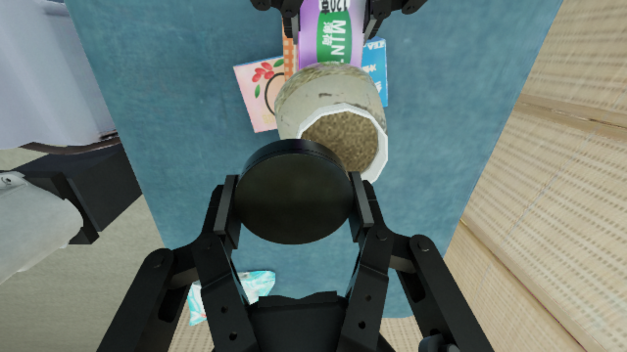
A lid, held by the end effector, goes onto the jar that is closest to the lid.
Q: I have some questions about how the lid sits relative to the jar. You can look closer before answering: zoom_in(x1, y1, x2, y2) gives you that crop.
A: zoom_in(110, 50, 410, 350)
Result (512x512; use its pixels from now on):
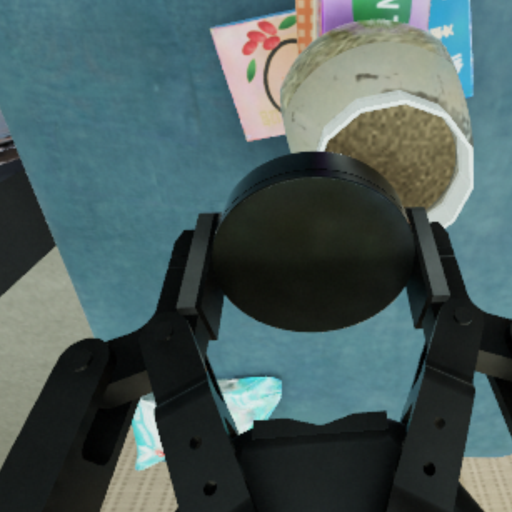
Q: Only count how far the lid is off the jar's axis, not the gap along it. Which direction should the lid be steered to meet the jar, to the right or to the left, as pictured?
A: It should be steered to the right.
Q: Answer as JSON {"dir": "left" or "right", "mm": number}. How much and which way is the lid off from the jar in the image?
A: {"dir": "left", "mm": 30}
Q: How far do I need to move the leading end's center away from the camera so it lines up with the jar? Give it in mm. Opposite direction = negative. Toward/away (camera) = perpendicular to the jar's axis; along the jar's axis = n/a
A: -13
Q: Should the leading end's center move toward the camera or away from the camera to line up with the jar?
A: Toward
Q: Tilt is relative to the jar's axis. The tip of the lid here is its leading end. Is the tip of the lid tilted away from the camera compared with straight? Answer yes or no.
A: no
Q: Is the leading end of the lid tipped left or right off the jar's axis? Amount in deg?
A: Left, 3 degrees
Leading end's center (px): (315, 234)
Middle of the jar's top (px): (393, 183)
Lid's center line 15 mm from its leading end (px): (316, 262)
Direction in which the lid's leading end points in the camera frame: [-0.09, -0.55, 0.83]
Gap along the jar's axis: 7 mm
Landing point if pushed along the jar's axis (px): (315, 224)
